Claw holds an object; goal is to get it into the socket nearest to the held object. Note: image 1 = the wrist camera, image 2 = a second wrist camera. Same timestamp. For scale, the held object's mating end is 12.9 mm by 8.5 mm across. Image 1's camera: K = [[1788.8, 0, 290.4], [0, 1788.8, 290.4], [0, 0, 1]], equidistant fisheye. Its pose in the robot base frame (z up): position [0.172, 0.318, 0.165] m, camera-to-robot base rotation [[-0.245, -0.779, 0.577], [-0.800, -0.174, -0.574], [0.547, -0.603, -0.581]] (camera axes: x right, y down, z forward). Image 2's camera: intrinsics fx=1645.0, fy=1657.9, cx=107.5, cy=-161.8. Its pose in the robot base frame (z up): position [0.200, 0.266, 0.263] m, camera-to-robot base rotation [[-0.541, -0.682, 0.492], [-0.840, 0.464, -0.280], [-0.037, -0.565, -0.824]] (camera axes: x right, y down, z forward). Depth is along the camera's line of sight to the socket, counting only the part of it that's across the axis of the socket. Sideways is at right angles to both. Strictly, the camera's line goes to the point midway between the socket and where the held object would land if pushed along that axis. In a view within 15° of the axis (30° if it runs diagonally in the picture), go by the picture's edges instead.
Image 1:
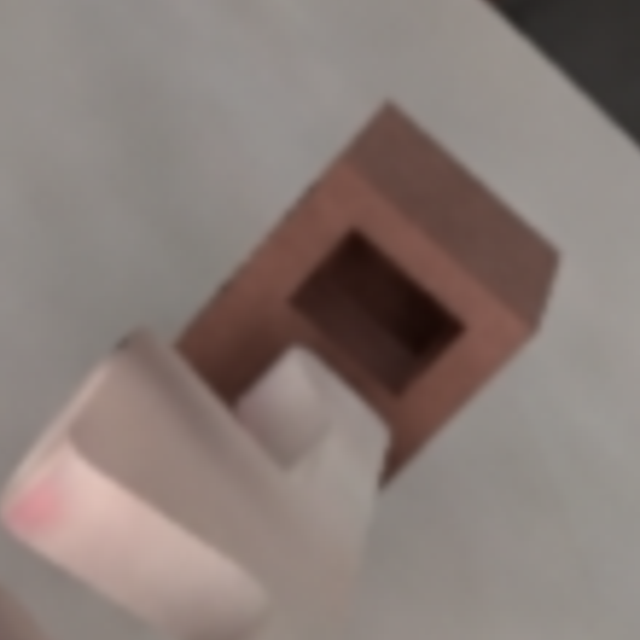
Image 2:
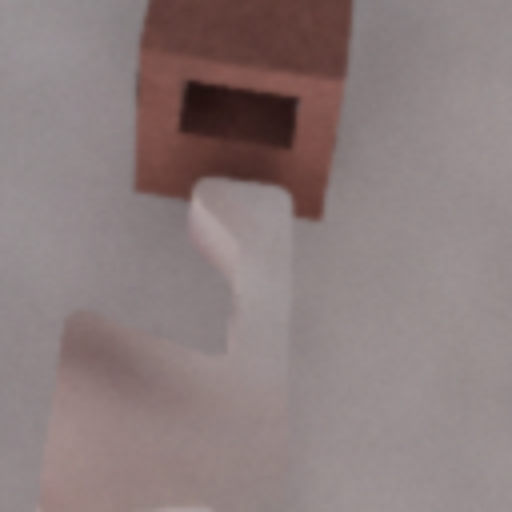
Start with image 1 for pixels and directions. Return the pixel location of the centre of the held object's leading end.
(315, 411)
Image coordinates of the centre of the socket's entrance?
(376, 314)
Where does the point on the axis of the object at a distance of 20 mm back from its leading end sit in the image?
(286, 495)
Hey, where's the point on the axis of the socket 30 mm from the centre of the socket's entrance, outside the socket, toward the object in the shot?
(310, 424)
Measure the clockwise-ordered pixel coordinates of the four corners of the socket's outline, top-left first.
(353, 225), (468, 327), (398, 400), (285, 300)
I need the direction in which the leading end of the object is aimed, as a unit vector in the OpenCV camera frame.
[0.14, -0.31, 0.94]
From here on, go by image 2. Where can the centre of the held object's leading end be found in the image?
(239, 201)
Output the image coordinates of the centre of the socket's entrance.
(237, 115)
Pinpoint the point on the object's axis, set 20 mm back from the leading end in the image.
(232, 333)
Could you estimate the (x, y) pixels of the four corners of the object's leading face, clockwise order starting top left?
(196, 175), (291, 187), (281, 228), (189, 215)
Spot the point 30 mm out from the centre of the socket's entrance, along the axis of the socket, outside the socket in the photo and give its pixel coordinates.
(206, 317)
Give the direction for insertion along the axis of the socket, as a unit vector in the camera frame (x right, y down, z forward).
[0.18, -0.67, 0.72]
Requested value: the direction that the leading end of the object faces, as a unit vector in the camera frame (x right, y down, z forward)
[0.10, -0.63, 0.77]
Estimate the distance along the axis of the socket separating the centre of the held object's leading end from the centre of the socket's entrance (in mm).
6.5
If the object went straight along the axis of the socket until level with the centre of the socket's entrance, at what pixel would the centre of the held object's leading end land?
(245, 161)
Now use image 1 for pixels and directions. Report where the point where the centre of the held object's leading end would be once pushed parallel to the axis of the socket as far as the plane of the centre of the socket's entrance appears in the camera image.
(328, 388)
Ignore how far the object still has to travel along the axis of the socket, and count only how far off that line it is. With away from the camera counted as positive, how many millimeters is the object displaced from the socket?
9.8 mm
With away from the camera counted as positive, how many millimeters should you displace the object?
-9.8 mm
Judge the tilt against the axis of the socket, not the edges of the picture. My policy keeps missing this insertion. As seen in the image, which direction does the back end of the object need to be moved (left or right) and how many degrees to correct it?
Left, 5 degrees
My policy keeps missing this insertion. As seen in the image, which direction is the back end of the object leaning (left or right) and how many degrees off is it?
Right, 5 degrees
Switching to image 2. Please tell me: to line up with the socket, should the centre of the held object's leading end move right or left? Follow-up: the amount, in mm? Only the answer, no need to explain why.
2.0 mm left
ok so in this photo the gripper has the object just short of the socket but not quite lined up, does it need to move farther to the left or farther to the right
farther to the left
